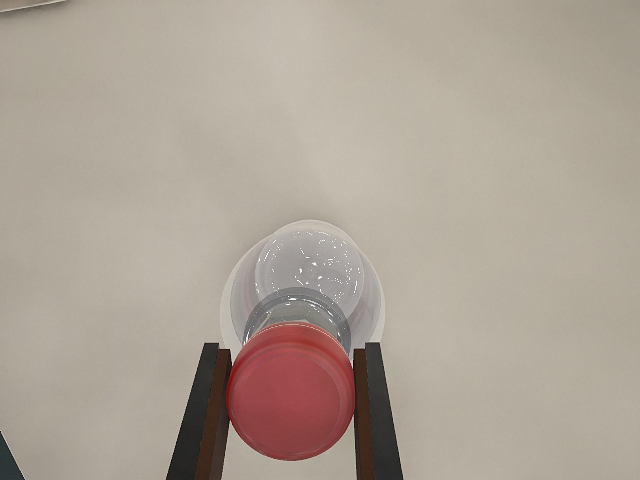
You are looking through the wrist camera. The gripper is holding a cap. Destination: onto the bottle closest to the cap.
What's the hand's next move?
Tilt the cap's tail end 4 degrees nearer to the camera, pivoting on its leading end. Move the cap 1 mm to the left and 3 mm nearer to the camera. Then guide it straight on.
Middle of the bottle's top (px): [293, 361]
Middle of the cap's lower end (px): [293, 377]
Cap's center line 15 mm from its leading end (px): [290, 399]
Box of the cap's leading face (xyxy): [233, 320, 352, 434]
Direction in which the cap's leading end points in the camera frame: [0.00, -0.14, 0.99]
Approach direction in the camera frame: [0.01, -0.06, 1.00]
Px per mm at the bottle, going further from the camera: 3.6

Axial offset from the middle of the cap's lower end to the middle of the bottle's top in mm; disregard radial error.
Unclear from nearly end-on: probably 0 to 11 mm. A side view would settle it.
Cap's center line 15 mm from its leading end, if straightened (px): [289, 395]
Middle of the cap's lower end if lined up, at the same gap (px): [292, 365]
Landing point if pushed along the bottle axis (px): [294, 373]
